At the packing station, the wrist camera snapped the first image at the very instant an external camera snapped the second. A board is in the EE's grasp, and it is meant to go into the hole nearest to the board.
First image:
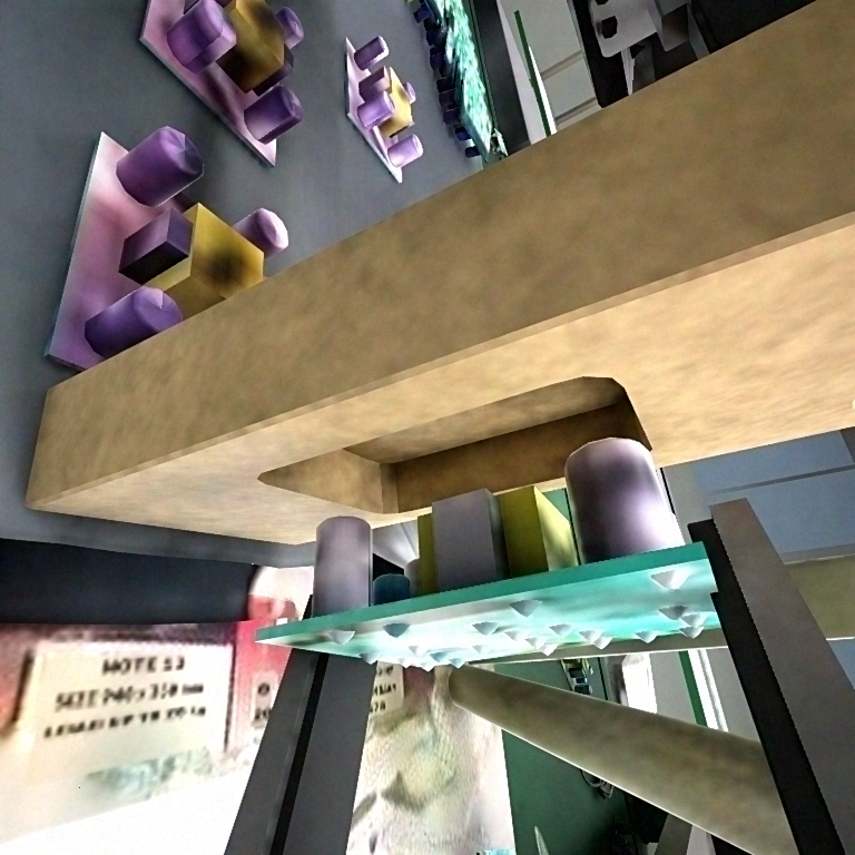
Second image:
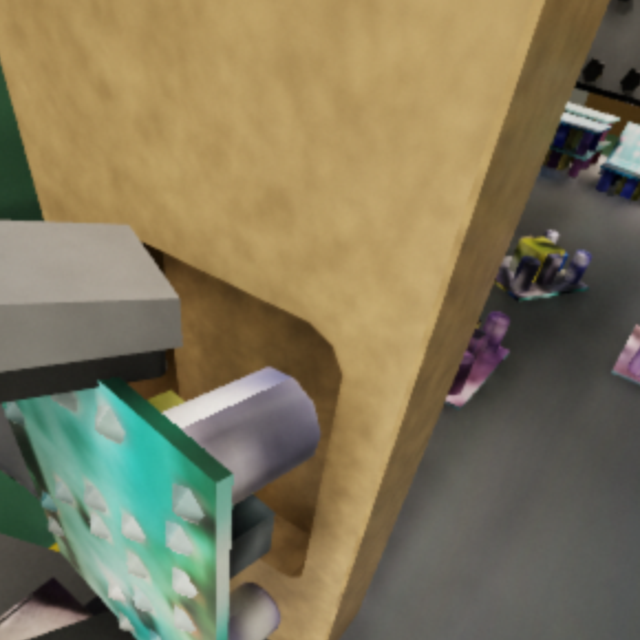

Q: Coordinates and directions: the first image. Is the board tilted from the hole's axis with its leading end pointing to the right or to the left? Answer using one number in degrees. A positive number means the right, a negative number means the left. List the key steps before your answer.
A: Leading end at x=498, y=519
10 mm back along its center line: x=508, y=585
If it were straight, that would be at x=509, y=586
The difference has a component of 1.2 px to the left
At about 6.95 px/mm, that's 1.2 / 6.95 = 0.2 mm
Its tail end leans asin(0.2 / 10) = 1° that way, so its leading end points to the right
So: 1
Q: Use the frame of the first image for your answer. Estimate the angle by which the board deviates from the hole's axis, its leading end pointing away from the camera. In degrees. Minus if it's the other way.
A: 10
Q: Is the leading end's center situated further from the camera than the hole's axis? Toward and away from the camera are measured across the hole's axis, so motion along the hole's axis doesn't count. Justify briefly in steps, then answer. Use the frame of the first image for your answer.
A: The first image: leading end at x=498, y=519, hole at x=462, y=466
The second image: leading end at x=213, y=472, hole at x=216, y=436
Let g be the gap along the axis, d the offset away from the first image's camera, and s the offset to the right in the first image
s ≈ 4.3 mm
In the first image it looks 8.7 mm out along the axis: 0.96 g + 0.29 d - 0.01 s = 8.7
In the second image it looks 3.6 mm across the axis (down is positive): 0.97 d - 0.26 s = 3.6
Solving: g = 7.6 mm, d = 4.9 mm
So: yes
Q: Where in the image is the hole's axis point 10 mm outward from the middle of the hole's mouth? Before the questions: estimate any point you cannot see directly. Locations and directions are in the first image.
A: x=471, y=532
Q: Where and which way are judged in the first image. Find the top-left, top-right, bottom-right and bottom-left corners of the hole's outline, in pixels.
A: x=239, y=477, x=618, y=364, x=655, y=457, x=387, y=516
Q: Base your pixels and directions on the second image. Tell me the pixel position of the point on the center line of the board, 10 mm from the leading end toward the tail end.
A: x=151, y=506
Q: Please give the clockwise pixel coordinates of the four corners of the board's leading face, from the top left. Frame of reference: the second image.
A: x=118, y=244, x=335, y=399, x=281, y=633, x=153, y=508
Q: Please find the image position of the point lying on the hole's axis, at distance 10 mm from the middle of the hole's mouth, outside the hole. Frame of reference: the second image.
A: x=169, y=472
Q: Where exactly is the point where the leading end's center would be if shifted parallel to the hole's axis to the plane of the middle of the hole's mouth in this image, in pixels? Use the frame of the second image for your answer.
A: x=247, y=443
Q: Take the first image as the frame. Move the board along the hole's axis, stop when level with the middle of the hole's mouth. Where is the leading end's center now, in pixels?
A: x=491, y=472
